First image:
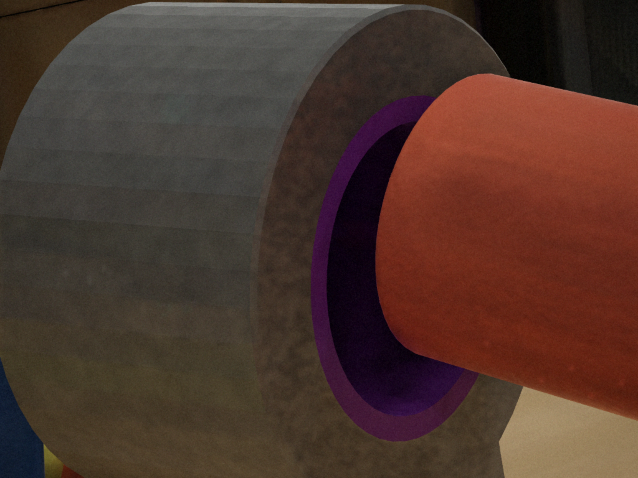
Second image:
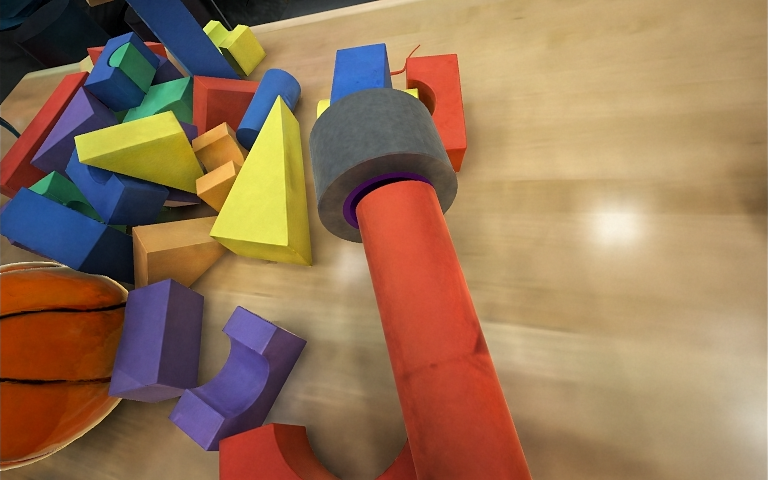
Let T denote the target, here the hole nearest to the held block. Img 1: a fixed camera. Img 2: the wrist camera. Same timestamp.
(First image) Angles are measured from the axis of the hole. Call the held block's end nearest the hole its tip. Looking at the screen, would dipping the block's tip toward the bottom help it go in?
Yes

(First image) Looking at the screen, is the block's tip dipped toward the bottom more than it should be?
No

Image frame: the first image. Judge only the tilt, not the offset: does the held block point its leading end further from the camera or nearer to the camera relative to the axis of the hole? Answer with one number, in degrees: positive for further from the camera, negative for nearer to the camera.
-2

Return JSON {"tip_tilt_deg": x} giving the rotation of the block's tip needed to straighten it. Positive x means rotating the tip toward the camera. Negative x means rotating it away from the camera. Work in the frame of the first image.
{"tip_tilt_deg": -2}

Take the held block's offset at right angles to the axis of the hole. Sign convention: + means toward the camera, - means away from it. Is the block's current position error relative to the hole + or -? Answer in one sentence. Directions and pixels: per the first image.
The error is -.

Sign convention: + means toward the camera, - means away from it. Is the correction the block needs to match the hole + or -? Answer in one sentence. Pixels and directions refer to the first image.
The correction is +.
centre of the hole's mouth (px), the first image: [414, 268]
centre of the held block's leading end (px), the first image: [457, 215]
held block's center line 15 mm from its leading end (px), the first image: [557, 241]
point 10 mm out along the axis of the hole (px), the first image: [479, 274]
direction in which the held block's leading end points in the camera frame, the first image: [-0.80, -0.22, 0.55]
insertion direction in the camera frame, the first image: [-0.81, -0.06, 0.59]
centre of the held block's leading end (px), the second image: [395, 203]
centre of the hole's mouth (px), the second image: [389, 205]
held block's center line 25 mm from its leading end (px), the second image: [409, 252]
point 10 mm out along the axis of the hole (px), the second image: [393, 221]
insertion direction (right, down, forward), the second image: [-0.20, -0.82, 0.53]
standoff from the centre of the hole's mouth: 5 mm
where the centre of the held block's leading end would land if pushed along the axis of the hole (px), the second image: [393, 194]
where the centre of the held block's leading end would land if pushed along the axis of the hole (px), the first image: [425, 212]
